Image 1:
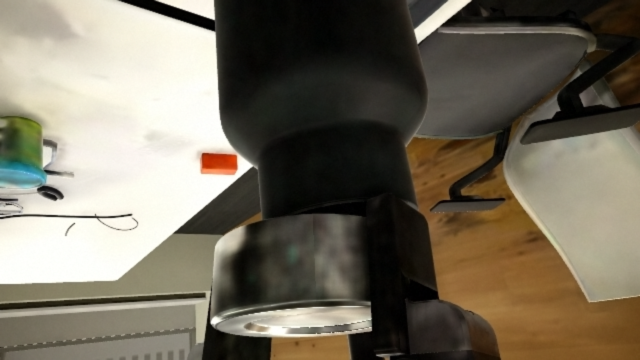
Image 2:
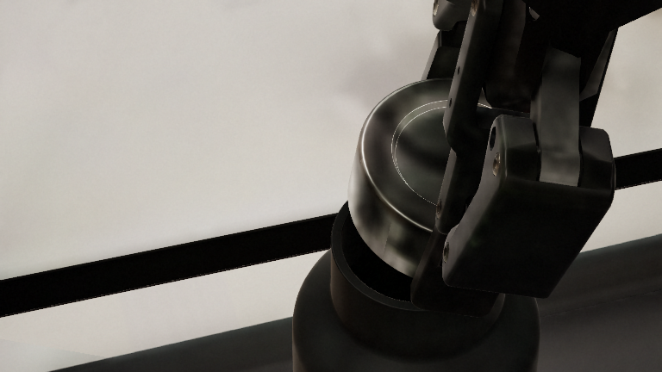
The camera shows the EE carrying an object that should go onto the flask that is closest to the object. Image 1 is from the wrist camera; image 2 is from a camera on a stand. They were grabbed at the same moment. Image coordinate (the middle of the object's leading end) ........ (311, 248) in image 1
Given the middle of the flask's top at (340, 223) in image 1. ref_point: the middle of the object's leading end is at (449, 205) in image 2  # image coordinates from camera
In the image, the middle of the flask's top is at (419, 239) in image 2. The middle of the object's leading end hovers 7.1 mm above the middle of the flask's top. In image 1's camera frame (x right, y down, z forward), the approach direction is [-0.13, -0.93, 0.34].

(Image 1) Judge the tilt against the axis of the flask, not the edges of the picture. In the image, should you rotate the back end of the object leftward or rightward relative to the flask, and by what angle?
Rightward, 4°
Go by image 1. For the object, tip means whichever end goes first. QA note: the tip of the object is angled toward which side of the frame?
Right
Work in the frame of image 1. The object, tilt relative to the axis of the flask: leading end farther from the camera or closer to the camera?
farther
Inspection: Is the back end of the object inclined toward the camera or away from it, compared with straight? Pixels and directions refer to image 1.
The back end is inclined 7° toward the camera.
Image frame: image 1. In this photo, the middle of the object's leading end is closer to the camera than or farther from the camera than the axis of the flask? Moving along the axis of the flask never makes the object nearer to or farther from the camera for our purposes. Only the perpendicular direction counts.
closer
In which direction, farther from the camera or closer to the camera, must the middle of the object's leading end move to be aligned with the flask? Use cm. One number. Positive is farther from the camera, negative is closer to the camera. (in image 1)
0.27
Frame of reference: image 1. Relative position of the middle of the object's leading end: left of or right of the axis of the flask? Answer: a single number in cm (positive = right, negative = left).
-0.98
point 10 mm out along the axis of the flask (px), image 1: (345, 255)
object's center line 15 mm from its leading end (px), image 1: (313, 299)
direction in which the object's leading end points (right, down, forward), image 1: [-0.05, -0.89, 0.45]
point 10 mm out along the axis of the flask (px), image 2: (420, 216)
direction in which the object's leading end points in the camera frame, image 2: [-0.14, 0.62, 0.77]
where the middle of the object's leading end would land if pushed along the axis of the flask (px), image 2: (449, 222)
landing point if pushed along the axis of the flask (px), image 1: (309, 225)
